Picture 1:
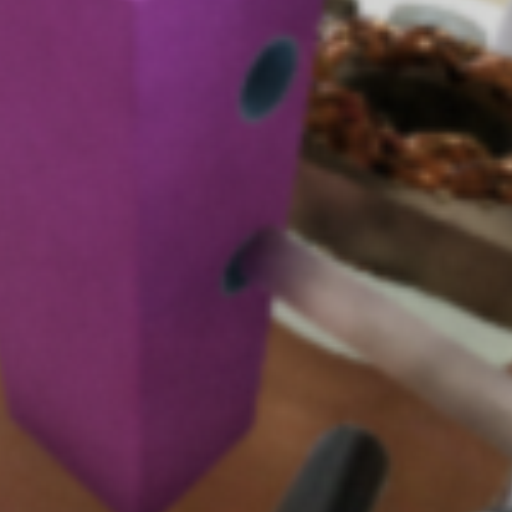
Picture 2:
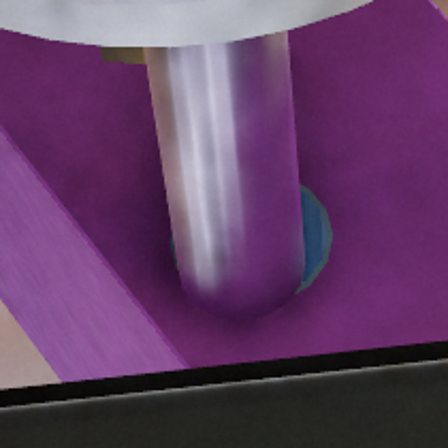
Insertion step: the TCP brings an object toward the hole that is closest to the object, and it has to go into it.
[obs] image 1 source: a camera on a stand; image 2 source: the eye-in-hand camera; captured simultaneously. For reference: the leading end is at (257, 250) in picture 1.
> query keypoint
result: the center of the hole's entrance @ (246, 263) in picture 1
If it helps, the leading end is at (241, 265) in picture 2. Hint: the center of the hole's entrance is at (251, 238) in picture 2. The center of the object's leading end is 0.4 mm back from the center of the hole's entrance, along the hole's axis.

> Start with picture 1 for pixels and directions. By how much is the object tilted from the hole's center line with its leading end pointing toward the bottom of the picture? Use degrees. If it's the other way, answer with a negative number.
0
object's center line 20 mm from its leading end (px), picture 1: (355, 313)
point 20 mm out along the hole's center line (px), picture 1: (342, 328)
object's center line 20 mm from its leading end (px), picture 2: (224, 120)
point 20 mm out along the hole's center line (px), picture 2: (235, 89)
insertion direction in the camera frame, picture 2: [0.12, 0.54, 0.84]
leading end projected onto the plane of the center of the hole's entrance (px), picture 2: (241, 268)
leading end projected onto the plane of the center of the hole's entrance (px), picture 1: (255, 248)
